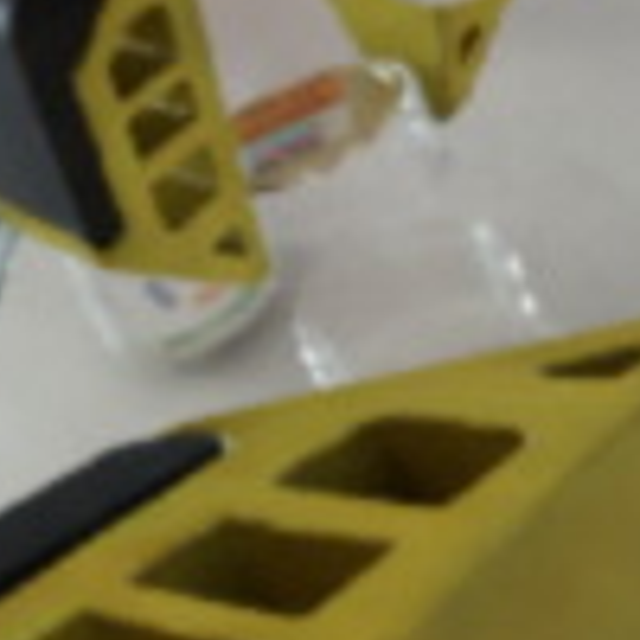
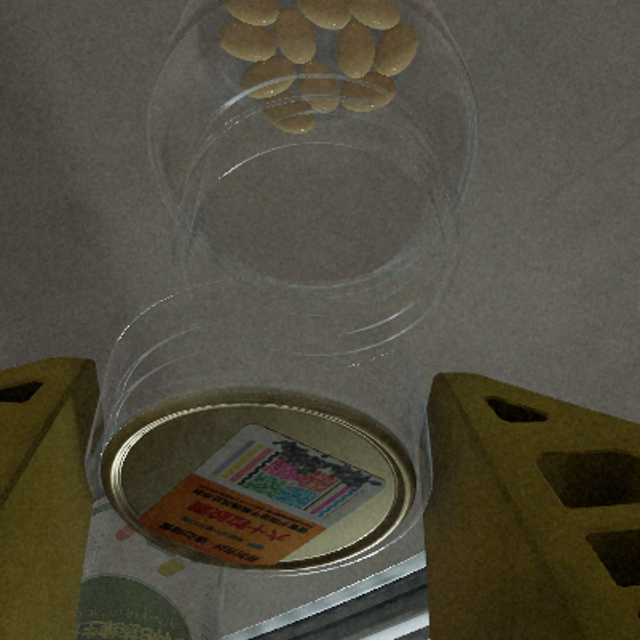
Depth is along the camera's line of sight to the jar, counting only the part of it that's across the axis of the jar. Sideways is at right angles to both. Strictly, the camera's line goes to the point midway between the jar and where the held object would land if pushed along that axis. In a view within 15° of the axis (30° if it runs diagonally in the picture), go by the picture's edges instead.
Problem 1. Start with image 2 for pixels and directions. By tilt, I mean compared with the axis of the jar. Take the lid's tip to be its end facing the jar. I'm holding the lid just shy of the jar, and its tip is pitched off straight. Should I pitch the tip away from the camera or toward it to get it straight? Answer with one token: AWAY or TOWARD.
AWAY
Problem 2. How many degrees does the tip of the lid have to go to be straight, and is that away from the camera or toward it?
5°, away from the camera
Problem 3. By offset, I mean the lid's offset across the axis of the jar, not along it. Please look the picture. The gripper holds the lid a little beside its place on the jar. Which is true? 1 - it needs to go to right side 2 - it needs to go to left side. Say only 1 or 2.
1
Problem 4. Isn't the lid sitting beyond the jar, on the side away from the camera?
Yes
